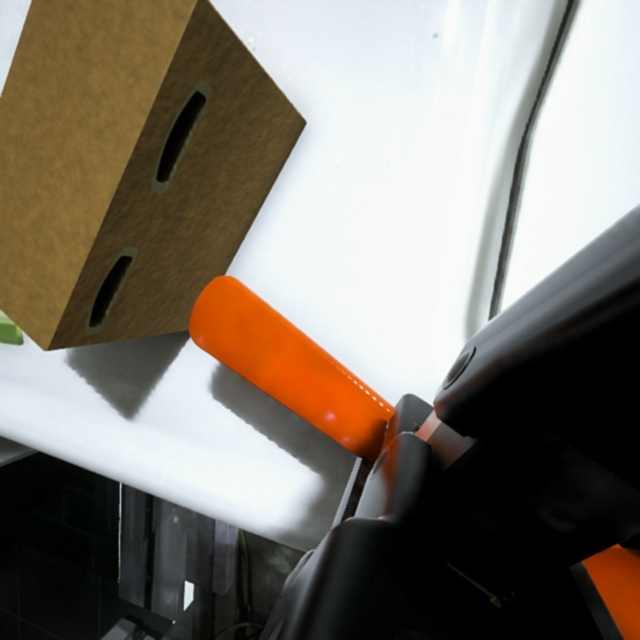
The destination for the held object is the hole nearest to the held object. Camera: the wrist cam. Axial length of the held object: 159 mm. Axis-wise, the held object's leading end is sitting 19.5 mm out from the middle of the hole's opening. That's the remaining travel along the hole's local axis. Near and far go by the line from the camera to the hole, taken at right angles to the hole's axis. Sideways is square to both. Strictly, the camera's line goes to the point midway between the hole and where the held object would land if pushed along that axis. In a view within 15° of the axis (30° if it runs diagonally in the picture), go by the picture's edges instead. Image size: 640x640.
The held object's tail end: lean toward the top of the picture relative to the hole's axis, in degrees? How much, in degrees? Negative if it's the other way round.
1
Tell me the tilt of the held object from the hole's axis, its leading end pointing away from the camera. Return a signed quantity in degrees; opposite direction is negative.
0
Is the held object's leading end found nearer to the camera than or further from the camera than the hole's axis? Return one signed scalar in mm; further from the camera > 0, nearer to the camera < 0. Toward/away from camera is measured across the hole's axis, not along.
4.5
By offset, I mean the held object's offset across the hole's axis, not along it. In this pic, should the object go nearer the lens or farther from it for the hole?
Nearer
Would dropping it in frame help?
Yes
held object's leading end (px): (199, 300)
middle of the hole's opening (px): (108, 292)
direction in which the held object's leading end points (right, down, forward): [-0.80, -0.56, 0.21]
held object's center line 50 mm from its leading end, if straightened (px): (340, 410)
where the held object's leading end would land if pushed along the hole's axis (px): (152, 263)
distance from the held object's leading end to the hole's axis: 14.6 mm
